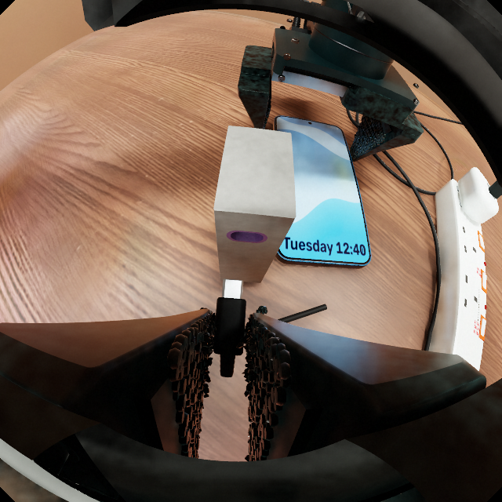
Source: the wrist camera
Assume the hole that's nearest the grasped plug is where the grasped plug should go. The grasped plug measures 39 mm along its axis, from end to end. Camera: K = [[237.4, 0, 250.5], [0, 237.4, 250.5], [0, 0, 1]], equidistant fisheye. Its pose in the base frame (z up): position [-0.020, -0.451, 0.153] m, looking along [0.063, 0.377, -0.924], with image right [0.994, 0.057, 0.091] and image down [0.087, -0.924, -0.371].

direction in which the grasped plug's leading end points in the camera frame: [0.06, -0.96, 0.29]
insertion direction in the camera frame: [0.06, -0.92, 0.38]
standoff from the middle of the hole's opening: 15 mm
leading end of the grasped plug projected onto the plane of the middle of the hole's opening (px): [236, 244]
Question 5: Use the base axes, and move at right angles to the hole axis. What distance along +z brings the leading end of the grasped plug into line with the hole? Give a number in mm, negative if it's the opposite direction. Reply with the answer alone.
9
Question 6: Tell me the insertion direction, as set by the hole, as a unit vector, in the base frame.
[0.00, 1.00, 0.00]
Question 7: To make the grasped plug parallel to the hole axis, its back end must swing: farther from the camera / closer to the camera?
closer
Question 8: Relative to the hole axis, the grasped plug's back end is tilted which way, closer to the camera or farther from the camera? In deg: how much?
farther, 6°
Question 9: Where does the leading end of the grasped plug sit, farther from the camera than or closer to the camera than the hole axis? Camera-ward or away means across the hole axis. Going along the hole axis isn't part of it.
farther
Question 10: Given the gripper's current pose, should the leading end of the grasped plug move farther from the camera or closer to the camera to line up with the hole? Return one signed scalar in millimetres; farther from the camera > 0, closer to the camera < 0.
-9
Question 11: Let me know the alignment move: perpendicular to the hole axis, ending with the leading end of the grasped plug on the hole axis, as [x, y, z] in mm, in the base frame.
[3.9, 0.0, 8.7]
